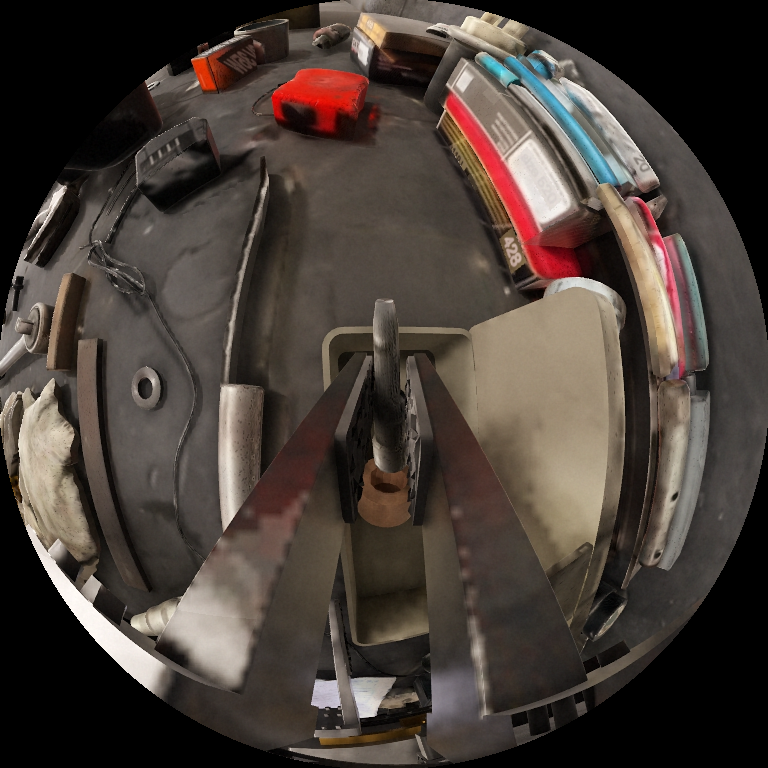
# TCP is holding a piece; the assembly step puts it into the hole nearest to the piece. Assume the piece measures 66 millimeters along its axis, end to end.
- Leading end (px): [390, 460]
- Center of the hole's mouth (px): [388, 478]
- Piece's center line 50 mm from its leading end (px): [387, 354]
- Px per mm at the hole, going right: 2.2
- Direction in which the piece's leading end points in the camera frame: [0.04, 0.80, 0.60]
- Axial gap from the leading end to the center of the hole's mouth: 16.0 mm
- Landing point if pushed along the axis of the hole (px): [388, 484]
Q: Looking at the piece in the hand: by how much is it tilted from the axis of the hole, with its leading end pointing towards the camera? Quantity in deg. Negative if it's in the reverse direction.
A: -7
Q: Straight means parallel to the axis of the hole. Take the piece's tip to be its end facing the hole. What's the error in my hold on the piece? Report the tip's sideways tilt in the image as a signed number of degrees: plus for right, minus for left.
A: 5°
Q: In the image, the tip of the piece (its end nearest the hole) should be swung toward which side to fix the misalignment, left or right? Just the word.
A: left
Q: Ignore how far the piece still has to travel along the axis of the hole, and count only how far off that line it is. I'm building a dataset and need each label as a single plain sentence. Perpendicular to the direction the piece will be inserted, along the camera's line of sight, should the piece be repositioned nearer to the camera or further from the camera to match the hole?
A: It should be repositioned further from the camera.
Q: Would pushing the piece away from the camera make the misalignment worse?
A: No
